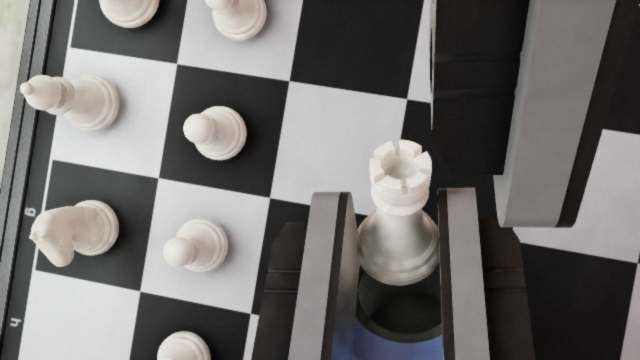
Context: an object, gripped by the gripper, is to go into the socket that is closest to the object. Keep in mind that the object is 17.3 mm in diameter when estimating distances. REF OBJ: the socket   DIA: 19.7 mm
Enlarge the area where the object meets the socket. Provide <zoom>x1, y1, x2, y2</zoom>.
<zoom>240, 80, 520, 360</zoom>
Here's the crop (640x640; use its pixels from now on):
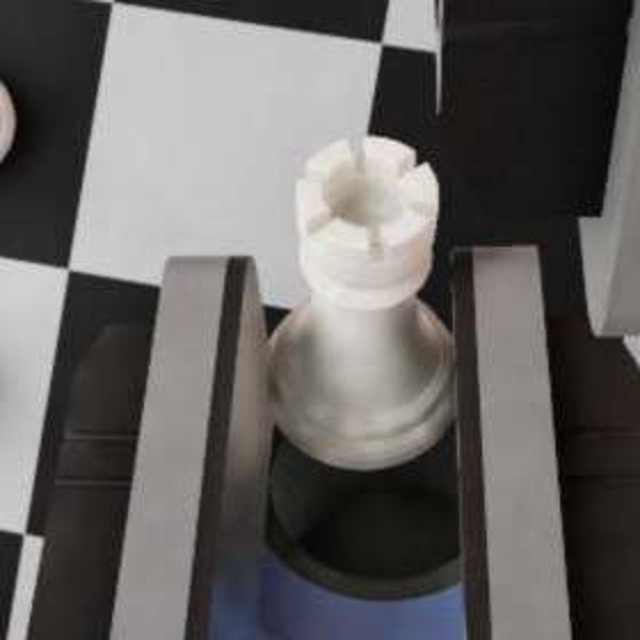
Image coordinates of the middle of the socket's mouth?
(383, 479)
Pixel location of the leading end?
(361, 385)
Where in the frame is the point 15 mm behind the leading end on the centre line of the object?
(364, 292)
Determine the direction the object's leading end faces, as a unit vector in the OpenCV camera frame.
[0.07, 0.58, 0.81]
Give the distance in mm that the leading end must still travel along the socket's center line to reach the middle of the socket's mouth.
4.4 mm
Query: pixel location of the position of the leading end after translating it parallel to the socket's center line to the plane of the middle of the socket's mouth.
(363, 414)
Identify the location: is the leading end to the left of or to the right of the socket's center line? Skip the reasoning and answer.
Left
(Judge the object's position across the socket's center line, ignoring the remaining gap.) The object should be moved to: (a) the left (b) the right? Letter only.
b
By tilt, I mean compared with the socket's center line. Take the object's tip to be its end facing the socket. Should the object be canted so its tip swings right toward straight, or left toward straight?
Right
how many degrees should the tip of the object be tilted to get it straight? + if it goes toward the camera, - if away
+7°
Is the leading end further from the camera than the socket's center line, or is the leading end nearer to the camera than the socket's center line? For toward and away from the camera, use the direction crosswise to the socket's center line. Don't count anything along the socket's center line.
Further
